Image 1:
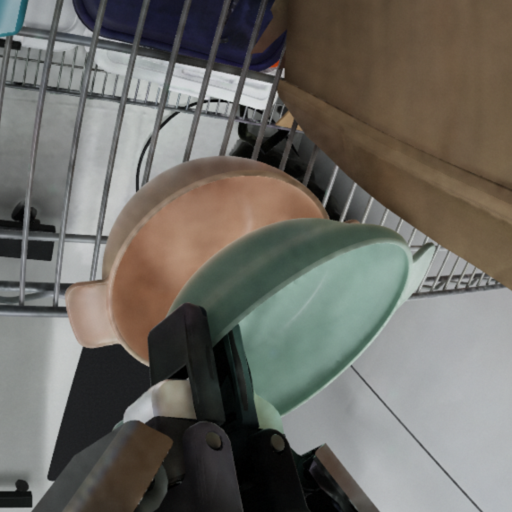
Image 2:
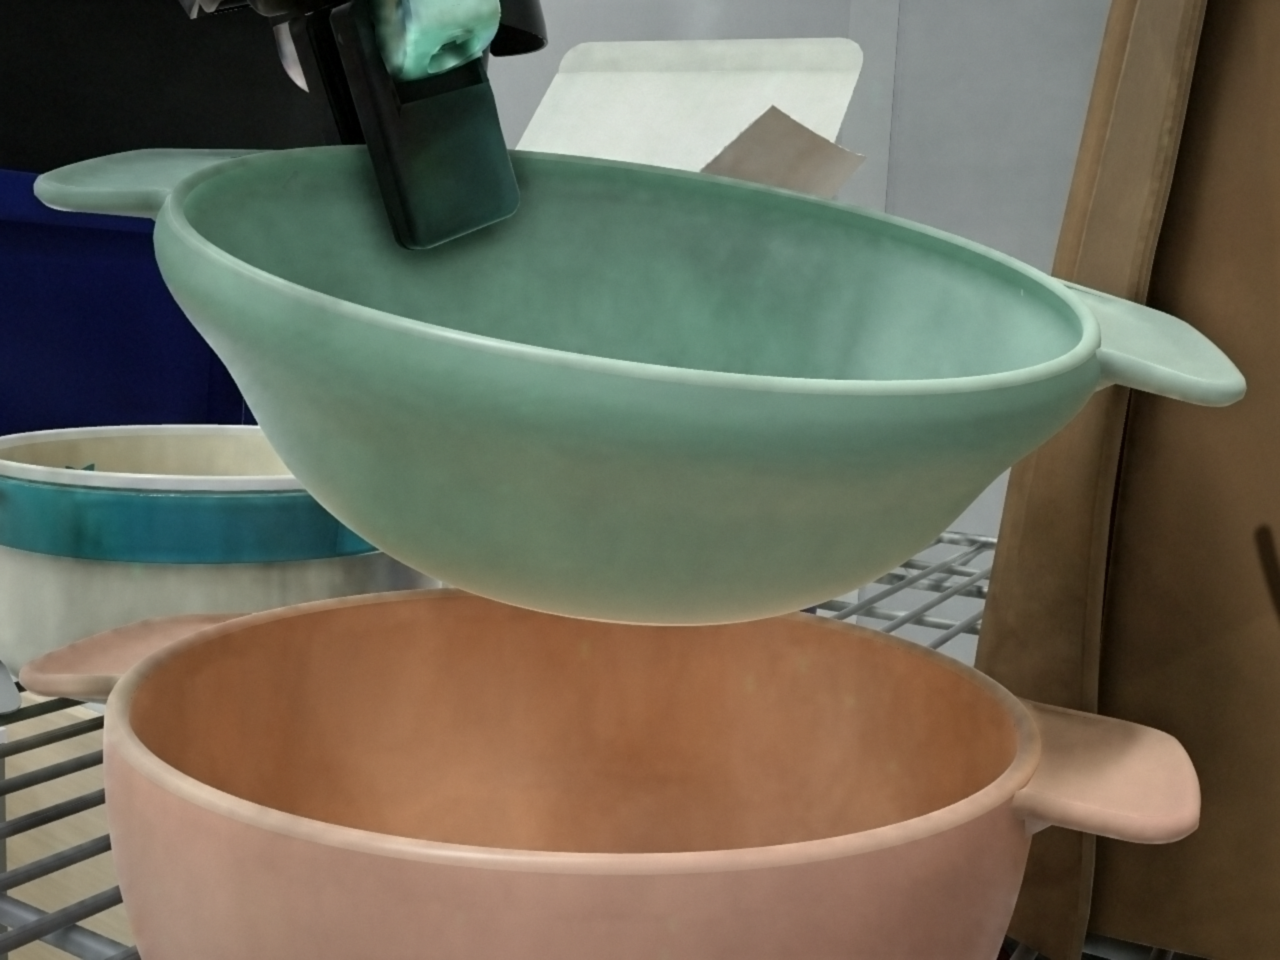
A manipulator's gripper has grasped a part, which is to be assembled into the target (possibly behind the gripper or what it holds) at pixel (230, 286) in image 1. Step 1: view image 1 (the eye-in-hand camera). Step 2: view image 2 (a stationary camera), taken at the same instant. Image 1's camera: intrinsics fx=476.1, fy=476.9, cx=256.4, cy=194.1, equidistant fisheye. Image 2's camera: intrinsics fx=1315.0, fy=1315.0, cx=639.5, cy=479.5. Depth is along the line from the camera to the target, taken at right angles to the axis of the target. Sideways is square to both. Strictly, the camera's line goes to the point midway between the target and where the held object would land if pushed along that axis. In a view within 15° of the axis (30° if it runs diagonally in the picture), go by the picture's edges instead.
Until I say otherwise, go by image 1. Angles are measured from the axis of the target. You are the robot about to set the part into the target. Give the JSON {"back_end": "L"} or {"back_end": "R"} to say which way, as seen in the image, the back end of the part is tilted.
{"back_end": "R"}
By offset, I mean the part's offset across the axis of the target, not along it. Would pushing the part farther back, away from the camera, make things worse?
No
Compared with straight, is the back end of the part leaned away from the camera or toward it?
Away from the camera
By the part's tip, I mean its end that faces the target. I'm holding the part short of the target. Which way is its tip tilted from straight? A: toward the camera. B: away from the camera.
A
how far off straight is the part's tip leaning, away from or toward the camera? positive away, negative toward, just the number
-16°
